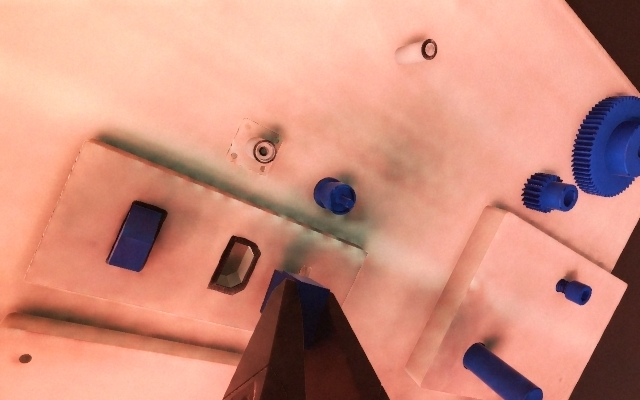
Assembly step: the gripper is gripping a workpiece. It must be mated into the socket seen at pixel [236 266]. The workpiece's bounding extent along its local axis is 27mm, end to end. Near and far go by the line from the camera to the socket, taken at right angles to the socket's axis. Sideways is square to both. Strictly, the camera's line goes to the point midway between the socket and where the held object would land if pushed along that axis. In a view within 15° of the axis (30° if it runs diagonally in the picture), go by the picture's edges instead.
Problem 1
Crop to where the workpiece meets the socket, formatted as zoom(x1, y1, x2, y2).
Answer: zoom(160, 190, 360, 390)
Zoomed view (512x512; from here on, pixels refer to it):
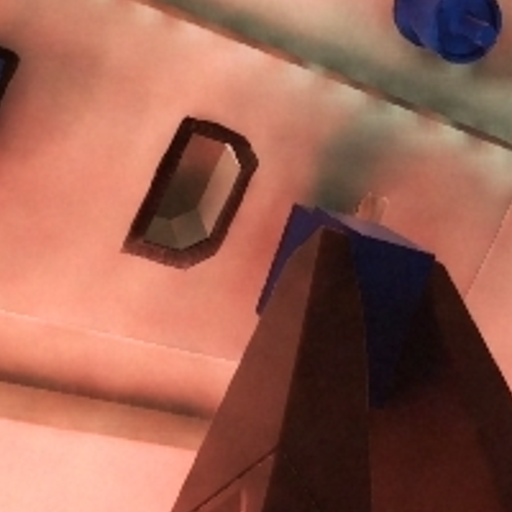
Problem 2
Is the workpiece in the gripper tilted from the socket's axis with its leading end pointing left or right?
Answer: left
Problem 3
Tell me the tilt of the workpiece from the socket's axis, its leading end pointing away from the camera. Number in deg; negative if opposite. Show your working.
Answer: Leading end at [299, 263]
20 mm back along its center line: [351, 305]
If it were straight, that would be at [339, 331]
The difference has a component of 15.0 px toward the camera
At about 6.07 px/mm, that's 15.0 / 6.07 = 2.5 mm
Its back end leans asin(2.5 / 20) = 7° that way, so its leading end points away from the camera
=> 7
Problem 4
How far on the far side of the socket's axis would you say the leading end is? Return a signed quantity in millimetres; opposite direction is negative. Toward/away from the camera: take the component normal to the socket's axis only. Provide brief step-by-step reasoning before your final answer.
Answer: Leading end at [299, 263], socket at [197, 196]
Gap along the axis ≈ 5.3 mm
Pushed straight in, it lands at [290, 248]
Its miss has a component of 90.5 px away from the camera
Scale that way ≈ 5.61 px/mm
Offset = 90.5 / 5.61 = 16.1 mm
=> 16.1
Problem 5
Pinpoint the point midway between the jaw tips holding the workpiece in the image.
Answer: [352, 258]
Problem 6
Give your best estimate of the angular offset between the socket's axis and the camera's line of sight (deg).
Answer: 26 deg
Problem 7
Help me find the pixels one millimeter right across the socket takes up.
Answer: 6.8
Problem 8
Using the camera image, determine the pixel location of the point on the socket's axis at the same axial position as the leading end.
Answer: [203, 210]
